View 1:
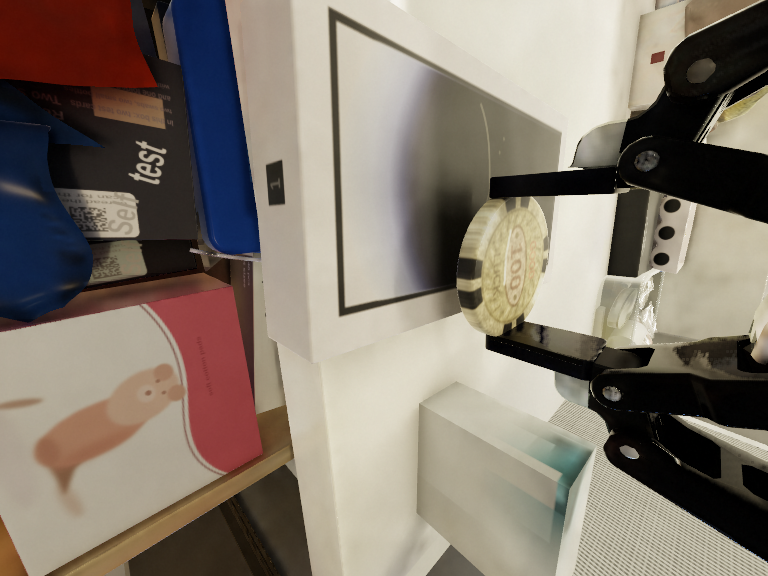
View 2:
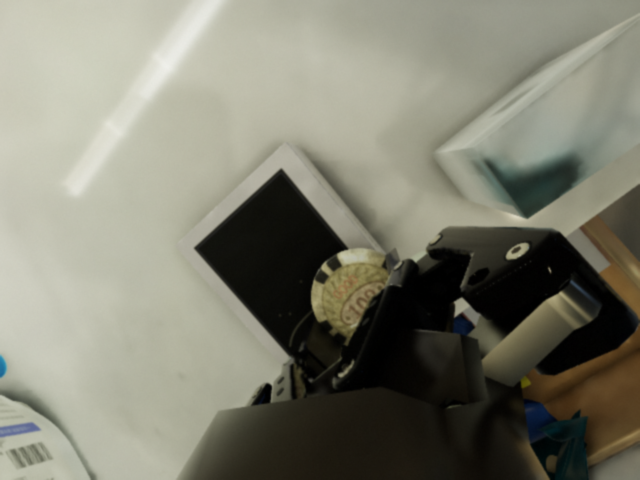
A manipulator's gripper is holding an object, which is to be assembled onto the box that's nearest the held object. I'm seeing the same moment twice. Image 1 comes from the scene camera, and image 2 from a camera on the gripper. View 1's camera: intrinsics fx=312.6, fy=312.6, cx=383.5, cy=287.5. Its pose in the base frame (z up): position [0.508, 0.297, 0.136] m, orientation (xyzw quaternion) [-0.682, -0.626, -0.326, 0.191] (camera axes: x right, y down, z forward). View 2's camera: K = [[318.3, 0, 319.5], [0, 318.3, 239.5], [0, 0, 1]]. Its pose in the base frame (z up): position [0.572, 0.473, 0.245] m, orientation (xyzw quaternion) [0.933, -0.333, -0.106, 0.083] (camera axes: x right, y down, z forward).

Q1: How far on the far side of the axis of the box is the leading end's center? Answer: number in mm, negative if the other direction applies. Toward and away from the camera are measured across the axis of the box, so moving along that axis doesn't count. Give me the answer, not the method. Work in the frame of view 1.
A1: -6.2
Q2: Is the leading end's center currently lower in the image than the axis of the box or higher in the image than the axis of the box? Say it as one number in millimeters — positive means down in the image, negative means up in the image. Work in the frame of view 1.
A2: 28.0
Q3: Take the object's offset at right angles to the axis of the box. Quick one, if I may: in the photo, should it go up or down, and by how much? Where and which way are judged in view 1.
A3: Up, 28.0 mm
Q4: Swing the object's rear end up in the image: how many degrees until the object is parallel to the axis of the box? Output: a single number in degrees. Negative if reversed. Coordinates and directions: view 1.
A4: 1
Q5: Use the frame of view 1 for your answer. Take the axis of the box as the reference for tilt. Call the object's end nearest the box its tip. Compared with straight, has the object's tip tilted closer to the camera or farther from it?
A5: Farther from the camera.
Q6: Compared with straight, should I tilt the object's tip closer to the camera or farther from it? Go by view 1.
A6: Closer to the camera.
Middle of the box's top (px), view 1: x=487, y=196
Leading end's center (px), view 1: x=500, y=265
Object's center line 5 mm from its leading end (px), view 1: x=511, y=266
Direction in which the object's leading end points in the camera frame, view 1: [-0.65, -0.17, 0.74]
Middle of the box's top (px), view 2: x=320, y=307
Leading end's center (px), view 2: x=362, y=297
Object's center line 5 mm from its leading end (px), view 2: x=363, y=301
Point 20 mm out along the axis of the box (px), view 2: x=315, y=322
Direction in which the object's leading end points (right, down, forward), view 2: [0.10, -0.25, 0.96]
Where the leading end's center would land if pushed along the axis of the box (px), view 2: x=363, y=290
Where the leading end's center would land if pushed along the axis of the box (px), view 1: x=474, y=262
